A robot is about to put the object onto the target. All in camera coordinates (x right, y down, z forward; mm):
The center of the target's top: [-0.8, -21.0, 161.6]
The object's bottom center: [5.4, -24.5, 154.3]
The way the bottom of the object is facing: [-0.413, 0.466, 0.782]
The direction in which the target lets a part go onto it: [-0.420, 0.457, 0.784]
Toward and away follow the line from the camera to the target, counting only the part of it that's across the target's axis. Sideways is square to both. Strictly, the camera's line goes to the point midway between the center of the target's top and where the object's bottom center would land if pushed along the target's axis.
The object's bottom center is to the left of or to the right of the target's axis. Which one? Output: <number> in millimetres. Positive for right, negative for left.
2
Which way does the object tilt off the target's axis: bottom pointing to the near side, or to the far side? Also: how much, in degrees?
0 degrees
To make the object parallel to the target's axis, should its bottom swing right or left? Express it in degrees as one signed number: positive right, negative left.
-1
